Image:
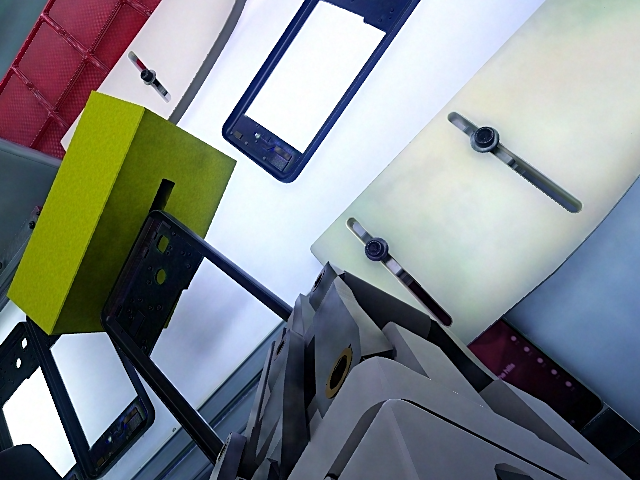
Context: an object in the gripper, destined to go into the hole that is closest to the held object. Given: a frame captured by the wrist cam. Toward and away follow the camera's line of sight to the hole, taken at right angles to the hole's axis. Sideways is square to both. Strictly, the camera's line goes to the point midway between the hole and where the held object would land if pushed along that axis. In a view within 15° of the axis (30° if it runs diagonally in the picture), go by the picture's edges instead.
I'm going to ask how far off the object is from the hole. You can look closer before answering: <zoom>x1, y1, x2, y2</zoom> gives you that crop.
<zoom>0, 120, 360, 480</zoom>
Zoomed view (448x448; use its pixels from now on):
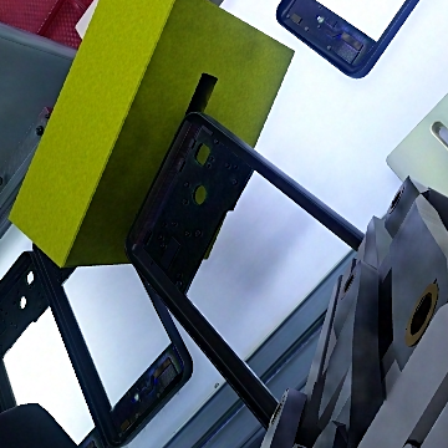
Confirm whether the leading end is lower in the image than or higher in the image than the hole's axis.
lower
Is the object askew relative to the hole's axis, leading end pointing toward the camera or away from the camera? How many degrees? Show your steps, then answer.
If it were straight, the object would be seen about 41° from end-on
It's seen about 41° from end-on
Its rear end leans 41 - 41 = 0°
Final answer: 0°
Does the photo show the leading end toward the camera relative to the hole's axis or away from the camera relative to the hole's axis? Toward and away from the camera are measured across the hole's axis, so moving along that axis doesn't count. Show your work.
Leading end at (159, 178), hole at (179, 150)
Gap along the axis ≈ 7.3 mm
Pushed straight in, it lands at (150, 173)
Its miss has a component of 8.6 px toward the camera
Scale that way ≈ 1.61 px/mm
Offset = 8.6 / 1.61 = 5.3 mm
Final answer: toward
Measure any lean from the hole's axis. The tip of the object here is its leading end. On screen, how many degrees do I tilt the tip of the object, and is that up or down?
8°, down
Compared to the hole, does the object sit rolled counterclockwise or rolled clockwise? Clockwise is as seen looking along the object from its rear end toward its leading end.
counterclockwise
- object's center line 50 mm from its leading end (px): (215, 234)
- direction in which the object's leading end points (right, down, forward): [-0.75, -0.45, 0.49]
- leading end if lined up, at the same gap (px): (187, 155)
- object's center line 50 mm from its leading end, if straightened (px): (226, 222)
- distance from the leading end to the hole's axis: 17.6 mm
